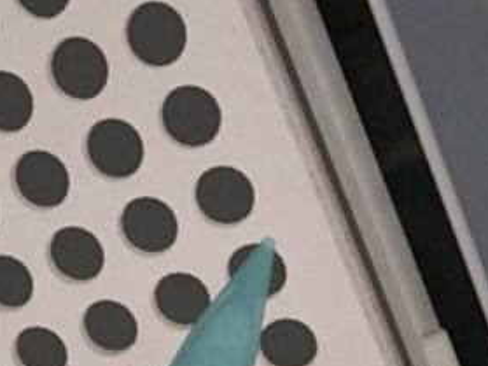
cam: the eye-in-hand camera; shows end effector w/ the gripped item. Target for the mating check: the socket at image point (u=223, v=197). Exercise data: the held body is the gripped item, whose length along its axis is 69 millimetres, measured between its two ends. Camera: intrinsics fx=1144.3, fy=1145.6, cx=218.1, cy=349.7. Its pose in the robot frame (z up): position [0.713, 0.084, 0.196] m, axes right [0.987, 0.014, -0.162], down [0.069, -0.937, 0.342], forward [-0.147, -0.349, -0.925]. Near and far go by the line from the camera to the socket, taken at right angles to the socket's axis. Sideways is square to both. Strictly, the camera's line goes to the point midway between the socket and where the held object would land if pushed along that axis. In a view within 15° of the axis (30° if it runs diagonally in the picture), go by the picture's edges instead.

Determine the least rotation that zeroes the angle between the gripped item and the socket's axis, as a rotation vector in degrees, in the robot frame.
[-1, 0, 0]
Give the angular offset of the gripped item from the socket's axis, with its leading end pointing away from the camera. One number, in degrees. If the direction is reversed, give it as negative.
-1
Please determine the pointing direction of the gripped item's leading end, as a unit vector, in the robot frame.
[0.00, 0.02, -1.00]
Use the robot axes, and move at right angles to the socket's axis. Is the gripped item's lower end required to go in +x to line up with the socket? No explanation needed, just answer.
no
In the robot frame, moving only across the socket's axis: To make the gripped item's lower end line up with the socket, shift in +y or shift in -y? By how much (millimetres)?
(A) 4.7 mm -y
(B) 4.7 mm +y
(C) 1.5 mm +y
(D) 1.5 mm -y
C
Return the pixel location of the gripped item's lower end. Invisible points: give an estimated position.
(268, 243)
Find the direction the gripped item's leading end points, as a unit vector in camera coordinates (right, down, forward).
[0.17, -0.36, 0.92]
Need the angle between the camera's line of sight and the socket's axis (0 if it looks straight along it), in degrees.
16 deg
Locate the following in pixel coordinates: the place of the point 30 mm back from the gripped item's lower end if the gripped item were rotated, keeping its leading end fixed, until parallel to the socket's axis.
(226, 332)
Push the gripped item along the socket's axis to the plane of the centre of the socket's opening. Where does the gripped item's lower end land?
(283, 211)
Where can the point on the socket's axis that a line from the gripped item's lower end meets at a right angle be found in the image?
(201, 226)
